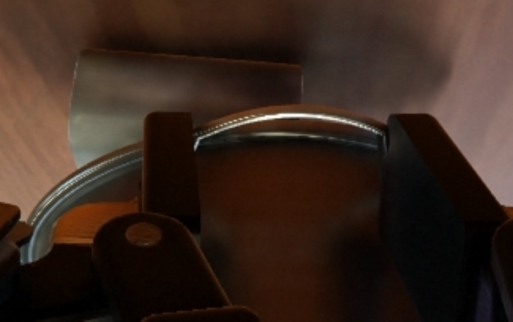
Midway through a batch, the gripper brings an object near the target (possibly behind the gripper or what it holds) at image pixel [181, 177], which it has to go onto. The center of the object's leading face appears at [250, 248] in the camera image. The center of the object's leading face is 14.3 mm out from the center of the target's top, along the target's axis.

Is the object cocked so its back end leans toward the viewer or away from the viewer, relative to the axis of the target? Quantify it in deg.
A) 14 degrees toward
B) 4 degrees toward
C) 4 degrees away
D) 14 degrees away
A

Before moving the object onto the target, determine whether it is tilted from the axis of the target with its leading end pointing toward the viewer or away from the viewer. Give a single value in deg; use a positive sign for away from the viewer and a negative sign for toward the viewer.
14

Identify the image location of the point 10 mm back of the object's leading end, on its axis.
[255, 293]

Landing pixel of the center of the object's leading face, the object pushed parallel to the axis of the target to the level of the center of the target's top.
[254, 182]
